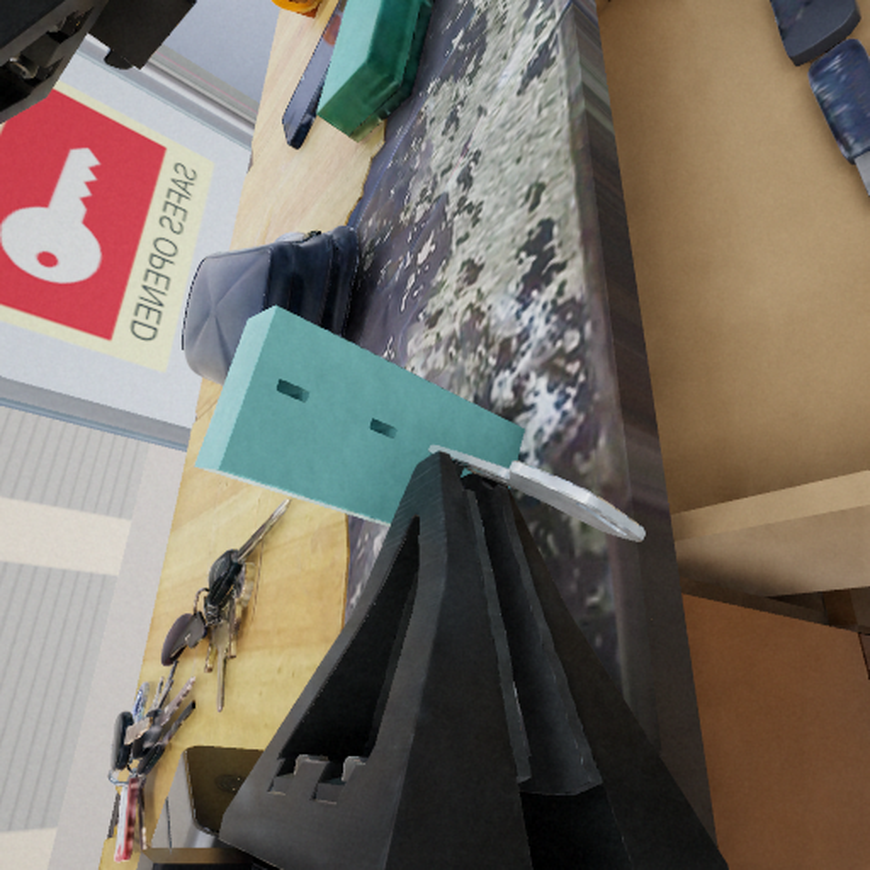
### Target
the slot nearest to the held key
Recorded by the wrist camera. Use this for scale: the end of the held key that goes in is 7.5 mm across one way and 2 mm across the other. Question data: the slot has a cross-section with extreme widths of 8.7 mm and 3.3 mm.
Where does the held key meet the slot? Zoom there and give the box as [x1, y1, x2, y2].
[300, 330, 550, 580]
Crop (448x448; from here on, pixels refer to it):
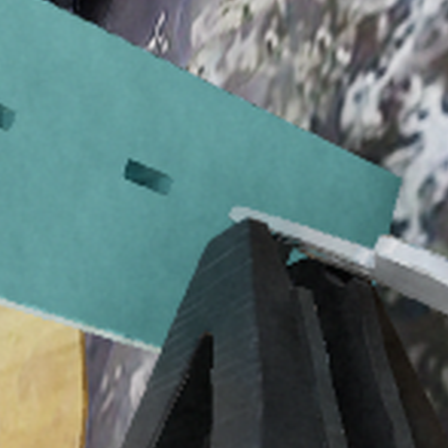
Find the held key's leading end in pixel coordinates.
[236, 216]
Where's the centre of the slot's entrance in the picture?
[148, 177]
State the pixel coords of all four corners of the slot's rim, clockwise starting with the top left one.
[128, 158], [173, 177], [167, 196], [122, 178]
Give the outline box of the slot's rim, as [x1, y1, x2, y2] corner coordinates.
[122, 158, 173, 196]
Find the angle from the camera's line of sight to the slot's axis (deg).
31°
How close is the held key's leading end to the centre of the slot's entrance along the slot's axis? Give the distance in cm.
2.4 cm
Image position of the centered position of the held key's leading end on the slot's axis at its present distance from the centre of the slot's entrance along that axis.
[239, 174]
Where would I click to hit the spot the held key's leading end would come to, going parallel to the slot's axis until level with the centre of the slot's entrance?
[145, 214]
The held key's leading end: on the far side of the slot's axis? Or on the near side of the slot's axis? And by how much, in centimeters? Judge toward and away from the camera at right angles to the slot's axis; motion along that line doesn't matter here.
0.0 cm
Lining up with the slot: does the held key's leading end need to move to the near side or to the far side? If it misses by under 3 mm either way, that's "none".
none
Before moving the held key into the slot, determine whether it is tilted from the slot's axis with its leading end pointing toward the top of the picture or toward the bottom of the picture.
up
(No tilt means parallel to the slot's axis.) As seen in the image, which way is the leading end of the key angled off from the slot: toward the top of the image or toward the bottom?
top
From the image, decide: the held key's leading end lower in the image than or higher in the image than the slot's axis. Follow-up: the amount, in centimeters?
lower, 0.6 cm
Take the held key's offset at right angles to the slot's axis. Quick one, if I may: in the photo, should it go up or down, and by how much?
Up, 6 mm
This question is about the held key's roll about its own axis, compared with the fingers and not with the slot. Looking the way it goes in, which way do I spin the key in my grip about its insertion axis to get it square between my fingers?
Counterclockwise
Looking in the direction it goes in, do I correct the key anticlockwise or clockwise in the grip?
anticlockwise
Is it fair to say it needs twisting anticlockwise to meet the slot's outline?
Yes
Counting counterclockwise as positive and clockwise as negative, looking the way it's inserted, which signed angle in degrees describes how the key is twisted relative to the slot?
-9°
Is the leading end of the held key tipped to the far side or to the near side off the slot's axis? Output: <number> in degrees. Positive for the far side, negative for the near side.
6
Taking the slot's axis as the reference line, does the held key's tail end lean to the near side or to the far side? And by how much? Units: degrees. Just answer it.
near side, 6°
